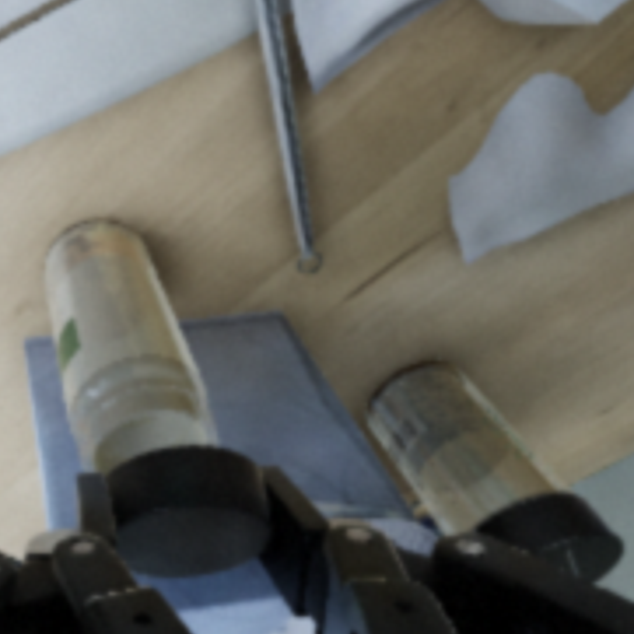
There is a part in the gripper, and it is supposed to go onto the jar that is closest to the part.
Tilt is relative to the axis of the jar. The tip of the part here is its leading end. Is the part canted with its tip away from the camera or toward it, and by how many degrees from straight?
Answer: Tip toward the camera, 9°
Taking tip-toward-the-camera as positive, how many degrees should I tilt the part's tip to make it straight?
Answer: -9 degrees
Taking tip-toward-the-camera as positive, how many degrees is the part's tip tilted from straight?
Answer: 9 degrees
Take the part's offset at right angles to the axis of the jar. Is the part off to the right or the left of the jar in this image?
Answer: The right
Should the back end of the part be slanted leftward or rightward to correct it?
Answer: It should be slanted rightward.
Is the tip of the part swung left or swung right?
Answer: It's swung right.
